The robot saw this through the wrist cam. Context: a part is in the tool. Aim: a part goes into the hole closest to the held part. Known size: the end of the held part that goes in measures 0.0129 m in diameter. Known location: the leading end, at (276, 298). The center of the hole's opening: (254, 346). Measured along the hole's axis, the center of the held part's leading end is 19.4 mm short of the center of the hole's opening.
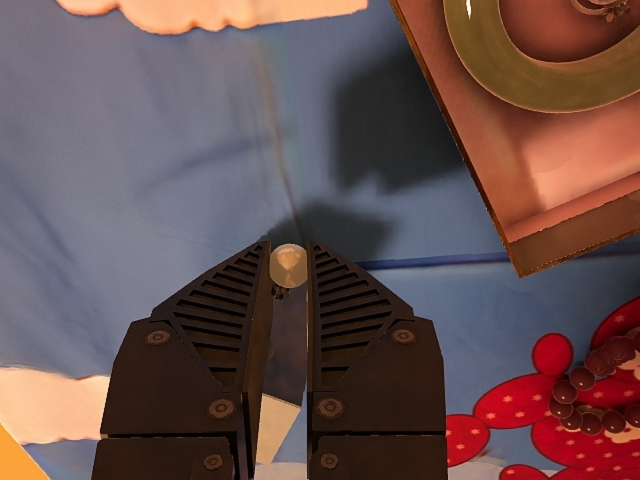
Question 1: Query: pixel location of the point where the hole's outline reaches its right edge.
(273, 354)
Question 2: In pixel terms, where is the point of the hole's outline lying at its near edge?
(247, 360)
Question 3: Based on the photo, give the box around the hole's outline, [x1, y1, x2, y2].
[233, 330, 274, 363]
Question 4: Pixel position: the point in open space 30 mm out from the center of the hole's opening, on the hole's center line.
(282, 281)
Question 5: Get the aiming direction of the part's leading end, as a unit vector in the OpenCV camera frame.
[-0.33, 0.74, 0.59]
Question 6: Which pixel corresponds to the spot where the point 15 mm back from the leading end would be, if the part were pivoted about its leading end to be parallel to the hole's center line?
(291, 263)
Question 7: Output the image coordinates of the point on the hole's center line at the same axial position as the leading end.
(271, 305)
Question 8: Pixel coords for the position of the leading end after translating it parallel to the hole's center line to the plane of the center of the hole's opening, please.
(258, 338)
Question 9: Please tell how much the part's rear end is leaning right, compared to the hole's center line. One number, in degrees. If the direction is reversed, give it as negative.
-1
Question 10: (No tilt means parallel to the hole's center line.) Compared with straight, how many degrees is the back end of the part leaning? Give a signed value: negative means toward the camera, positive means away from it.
-5°
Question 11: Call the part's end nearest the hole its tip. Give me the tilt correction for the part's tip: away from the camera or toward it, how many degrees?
Toward the camera, 5°
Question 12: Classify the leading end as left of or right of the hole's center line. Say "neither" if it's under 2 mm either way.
neither
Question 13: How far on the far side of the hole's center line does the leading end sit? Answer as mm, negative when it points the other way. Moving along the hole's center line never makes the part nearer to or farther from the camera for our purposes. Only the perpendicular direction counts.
4
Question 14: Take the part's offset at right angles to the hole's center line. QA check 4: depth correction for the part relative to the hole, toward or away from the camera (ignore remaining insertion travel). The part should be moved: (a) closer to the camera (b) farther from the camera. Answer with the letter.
a
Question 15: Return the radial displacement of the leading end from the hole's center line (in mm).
4
